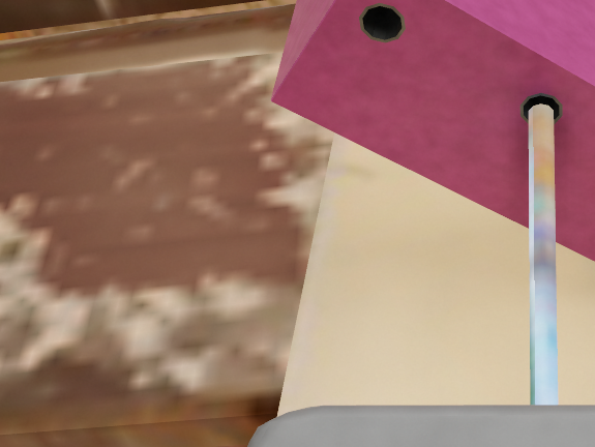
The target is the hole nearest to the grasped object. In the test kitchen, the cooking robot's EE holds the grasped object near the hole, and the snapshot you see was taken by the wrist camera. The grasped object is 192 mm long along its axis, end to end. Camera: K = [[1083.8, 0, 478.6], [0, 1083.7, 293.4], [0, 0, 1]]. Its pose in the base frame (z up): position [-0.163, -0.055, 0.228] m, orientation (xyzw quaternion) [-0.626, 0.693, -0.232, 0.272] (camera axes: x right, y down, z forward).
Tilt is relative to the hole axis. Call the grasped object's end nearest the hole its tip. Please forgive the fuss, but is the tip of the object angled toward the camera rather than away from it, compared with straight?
Yes

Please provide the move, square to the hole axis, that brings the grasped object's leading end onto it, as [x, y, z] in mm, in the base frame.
[0.0, 0.0, -1.6]

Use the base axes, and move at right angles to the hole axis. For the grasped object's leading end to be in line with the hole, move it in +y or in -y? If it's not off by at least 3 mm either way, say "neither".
neither

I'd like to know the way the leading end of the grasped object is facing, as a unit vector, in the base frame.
[0.99, -0.10, 0.10]

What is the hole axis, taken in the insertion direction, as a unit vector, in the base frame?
[0.99, -0.11, 0.00]

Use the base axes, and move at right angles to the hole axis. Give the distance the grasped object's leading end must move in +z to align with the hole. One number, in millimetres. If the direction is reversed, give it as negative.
-2

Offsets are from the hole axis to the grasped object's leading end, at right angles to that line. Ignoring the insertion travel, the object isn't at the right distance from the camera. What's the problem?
It's too close to the camera.

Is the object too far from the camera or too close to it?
Too close to the camera, by 2 mm.

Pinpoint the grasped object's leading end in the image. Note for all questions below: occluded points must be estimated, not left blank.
(540, 108)

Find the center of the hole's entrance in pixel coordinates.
(541, 110)

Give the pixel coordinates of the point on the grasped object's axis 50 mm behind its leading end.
(542, 267)

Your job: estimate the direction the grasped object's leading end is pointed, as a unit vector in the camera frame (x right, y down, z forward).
[0.03, -0.81, 0.58]

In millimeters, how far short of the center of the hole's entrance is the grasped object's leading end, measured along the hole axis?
1 mm

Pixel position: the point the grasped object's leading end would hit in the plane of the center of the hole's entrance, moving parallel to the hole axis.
(540, 105)

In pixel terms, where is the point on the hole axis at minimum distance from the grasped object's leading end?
(541, 113)

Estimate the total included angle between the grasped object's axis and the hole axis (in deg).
6°
